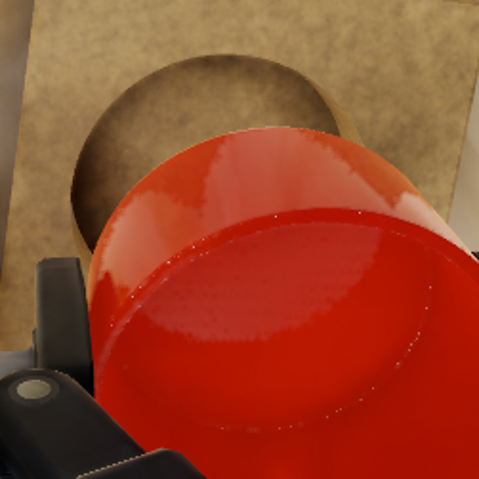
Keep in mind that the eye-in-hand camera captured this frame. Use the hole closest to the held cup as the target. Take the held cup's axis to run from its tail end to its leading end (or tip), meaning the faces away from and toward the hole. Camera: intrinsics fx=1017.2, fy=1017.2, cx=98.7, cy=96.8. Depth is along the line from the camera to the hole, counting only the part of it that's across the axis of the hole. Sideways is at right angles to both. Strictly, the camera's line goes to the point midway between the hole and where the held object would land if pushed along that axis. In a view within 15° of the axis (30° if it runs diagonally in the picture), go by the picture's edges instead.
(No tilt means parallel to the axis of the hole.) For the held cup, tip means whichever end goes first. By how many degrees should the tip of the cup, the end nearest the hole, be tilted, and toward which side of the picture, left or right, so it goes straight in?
5.2° to the left

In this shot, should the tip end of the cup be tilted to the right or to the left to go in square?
It should be tilted to the left.

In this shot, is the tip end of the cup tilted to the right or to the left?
It's tilted to the right.

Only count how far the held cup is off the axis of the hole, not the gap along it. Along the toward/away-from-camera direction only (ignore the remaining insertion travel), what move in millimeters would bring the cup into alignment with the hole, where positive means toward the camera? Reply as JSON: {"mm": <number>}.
{"mm": 4.0}

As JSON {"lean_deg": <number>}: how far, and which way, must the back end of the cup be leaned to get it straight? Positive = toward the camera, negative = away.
{"lean_deg": 8.3}
